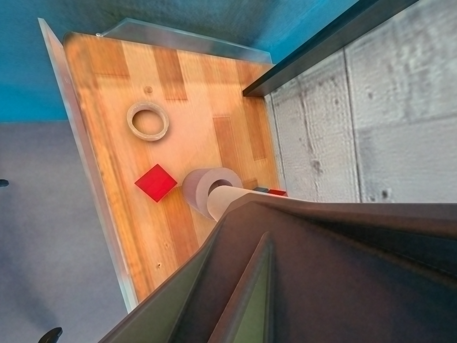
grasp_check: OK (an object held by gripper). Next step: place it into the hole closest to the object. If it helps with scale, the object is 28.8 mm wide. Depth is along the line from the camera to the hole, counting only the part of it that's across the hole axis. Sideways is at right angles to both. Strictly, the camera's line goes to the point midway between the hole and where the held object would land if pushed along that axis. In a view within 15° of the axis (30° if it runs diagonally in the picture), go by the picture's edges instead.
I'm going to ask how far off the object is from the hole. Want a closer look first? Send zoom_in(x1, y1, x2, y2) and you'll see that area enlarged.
zoom_in(170, 150, 270, 250)
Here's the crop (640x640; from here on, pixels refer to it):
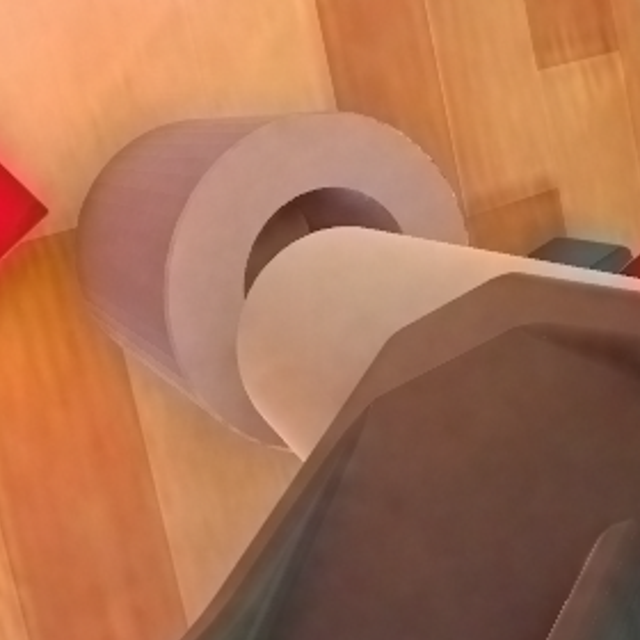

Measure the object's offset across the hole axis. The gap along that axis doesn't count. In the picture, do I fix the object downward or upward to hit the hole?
Fix it upward in the picture.

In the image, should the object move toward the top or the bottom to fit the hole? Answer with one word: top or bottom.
top

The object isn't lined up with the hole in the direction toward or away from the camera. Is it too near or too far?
Too near

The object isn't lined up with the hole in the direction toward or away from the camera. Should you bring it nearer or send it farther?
Farther

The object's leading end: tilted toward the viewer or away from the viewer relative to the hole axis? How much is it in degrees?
Away, 9°

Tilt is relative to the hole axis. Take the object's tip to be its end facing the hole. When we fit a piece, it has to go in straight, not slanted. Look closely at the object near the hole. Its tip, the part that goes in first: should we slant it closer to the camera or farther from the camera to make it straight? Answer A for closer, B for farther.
A

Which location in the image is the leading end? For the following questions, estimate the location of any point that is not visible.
(343, 336)

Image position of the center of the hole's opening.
(332, 280)

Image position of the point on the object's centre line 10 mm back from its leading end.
(368, 350)

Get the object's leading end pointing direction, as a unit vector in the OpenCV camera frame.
[-0.34, 0.03, 0.94]

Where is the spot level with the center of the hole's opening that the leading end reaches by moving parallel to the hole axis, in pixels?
(275, 309)
